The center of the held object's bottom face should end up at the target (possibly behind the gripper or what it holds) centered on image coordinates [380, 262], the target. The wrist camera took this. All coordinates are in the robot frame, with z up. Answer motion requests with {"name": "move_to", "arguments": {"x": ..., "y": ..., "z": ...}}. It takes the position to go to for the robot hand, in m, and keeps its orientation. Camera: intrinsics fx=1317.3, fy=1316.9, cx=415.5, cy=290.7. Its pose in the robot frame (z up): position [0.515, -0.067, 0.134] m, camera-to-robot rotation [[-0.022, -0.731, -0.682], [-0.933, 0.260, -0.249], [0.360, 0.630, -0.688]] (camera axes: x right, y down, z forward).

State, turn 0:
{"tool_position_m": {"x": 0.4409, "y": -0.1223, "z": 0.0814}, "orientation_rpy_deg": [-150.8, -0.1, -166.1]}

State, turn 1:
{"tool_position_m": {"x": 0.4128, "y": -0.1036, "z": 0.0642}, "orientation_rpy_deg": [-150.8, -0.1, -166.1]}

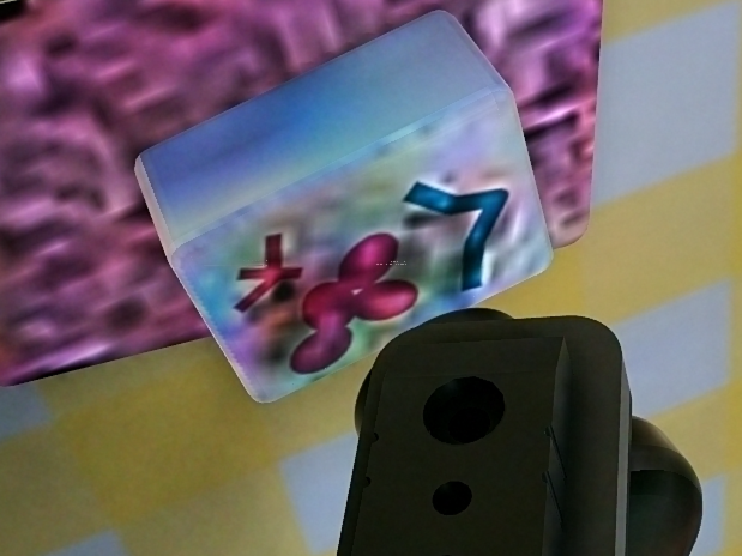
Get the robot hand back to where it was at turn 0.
{"name": "move_to", "arguments": {"x": 0.4409, "y": -0.1223, "z": 0.0814}}

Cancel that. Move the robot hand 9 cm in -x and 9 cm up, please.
{"name": "move_to", "arguments": {"x": 0.3228, "y": -0.1036, "z": 0.1542}}
